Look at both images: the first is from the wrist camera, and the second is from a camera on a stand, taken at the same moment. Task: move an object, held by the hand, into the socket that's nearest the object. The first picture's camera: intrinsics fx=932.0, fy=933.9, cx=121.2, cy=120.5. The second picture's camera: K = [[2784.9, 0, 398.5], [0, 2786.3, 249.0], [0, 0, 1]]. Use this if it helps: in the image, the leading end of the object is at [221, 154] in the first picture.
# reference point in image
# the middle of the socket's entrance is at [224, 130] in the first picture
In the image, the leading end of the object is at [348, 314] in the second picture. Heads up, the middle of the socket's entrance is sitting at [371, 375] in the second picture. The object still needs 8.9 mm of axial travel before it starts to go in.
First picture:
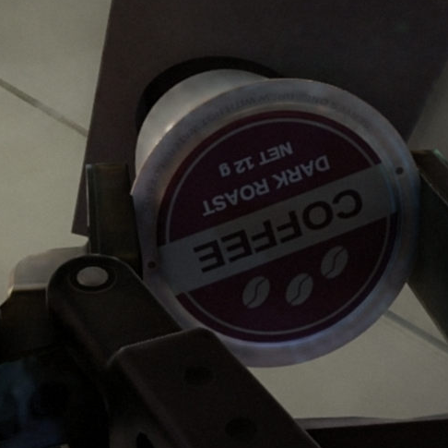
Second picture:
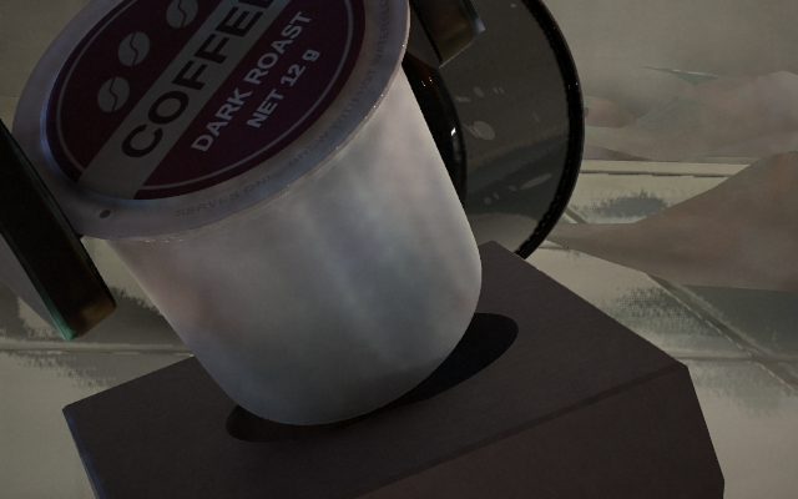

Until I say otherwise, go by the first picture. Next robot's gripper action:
Tilt the object's back end 14 deg left and 28 deg farther from the camera, pivoting on its leading end. Move the object 0.9 mm farther from the camera. Then push it straight in.
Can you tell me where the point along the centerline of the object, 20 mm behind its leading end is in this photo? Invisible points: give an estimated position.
[242, 182]
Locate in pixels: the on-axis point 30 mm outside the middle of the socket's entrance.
[207, 227]
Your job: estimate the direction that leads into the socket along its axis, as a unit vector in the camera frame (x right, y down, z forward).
[0.19, -0.63, 0.75]
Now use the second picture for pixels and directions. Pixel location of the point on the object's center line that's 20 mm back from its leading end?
[288, 212]
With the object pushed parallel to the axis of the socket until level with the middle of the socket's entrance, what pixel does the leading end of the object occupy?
[371, 377]
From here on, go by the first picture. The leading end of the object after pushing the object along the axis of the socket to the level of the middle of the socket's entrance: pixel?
[226, 127]
